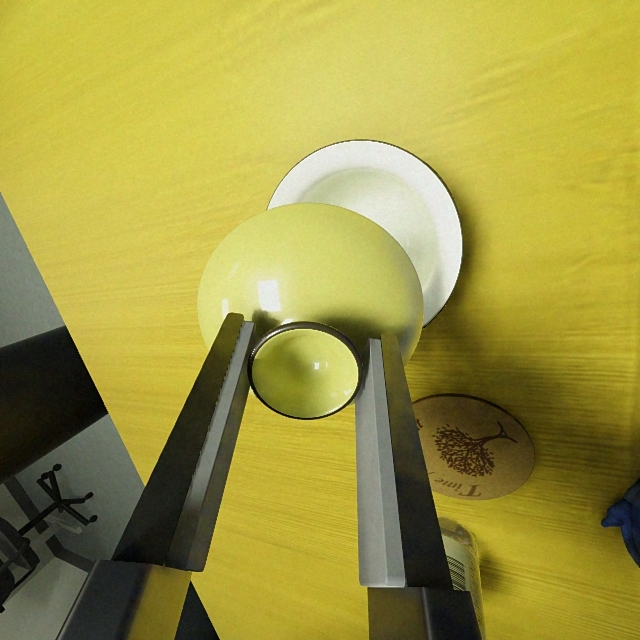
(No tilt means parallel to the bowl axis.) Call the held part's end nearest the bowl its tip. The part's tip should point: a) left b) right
b

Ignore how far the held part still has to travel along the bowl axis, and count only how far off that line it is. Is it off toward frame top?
No

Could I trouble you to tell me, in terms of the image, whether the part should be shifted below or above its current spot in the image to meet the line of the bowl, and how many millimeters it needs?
Above, 13.9 mm

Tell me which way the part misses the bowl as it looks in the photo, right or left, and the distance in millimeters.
Left, 2.3 millimeters

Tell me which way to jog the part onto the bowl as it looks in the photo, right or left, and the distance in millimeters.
Right, 2.3 millimeters
